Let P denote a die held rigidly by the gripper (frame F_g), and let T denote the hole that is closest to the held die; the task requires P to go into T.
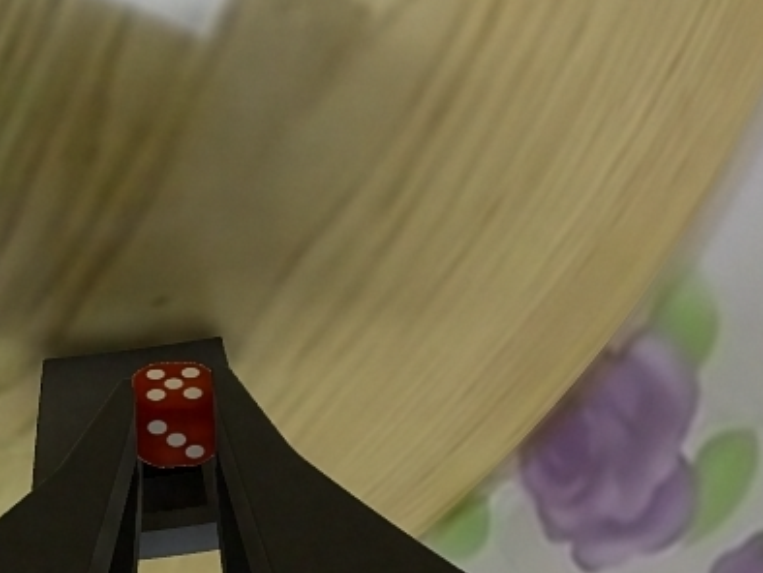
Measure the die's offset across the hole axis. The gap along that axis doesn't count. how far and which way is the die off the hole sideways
3.1 mm right
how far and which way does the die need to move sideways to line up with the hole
3.1 mm left
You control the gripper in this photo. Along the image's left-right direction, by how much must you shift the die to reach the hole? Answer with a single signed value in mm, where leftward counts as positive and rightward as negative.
+3.1 mm
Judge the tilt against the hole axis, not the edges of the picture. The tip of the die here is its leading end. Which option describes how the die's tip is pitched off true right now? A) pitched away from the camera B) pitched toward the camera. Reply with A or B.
B
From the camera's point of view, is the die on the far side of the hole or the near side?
The near side
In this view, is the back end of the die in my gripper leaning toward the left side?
No
